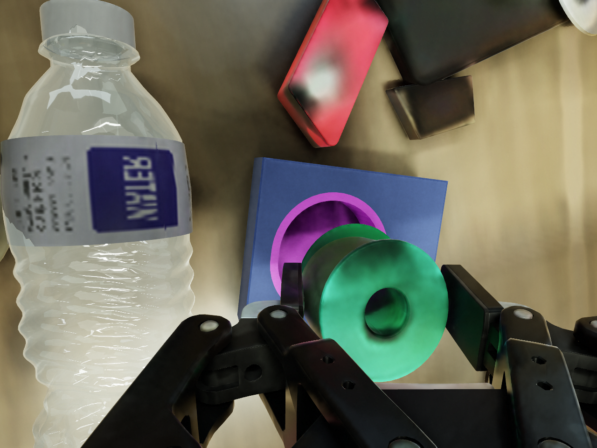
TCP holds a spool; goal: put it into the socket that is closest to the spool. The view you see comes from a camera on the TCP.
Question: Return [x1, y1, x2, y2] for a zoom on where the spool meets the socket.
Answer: [220, 170, 480, 430]
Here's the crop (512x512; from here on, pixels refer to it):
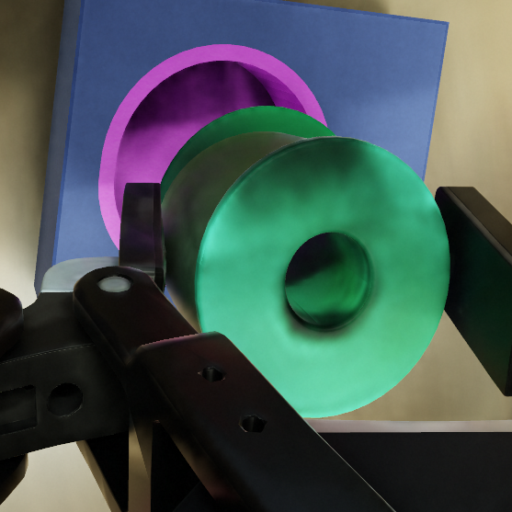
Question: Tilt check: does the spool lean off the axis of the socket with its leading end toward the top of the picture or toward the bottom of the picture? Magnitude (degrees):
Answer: 0 degrees
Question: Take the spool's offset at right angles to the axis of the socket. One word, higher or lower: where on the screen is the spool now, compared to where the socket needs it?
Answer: lower
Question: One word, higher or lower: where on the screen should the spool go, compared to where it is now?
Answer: higher
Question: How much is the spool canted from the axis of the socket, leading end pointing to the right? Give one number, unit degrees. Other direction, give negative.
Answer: 0
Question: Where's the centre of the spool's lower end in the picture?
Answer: (260, 221)
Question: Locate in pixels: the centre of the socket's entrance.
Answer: (218, 171)
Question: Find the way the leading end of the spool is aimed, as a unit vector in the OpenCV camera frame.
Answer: [-0.23, -0.14, 0.96]
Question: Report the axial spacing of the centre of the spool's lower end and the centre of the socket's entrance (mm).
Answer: 18 mm
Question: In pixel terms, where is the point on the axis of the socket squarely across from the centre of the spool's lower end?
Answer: (244, 189)
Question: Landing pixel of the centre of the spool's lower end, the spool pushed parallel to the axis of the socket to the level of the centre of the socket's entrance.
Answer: (233, 200)
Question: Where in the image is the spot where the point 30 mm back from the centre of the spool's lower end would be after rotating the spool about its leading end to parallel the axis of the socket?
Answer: (316, 264)
